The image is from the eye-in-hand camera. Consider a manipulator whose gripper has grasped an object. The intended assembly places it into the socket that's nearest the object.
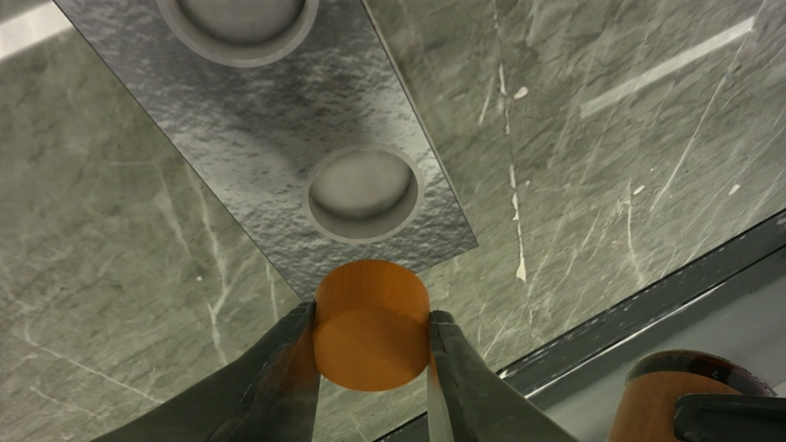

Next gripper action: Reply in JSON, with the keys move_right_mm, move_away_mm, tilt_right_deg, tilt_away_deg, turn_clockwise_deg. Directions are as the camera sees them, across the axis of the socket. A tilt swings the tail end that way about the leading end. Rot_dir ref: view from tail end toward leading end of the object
{"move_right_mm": 3.6, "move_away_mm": -7.0, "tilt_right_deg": 8, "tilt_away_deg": 5, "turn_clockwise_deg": 0}
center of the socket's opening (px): [363, 196]
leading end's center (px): [371, 305]
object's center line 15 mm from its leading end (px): [370, 351]
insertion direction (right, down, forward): [-0.16, -0.61, 0.78]
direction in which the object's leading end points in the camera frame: [-0.01, -0.56, 0.83]
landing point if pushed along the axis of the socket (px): [355, 218]
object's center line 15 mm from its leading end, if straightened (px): [380, 354]
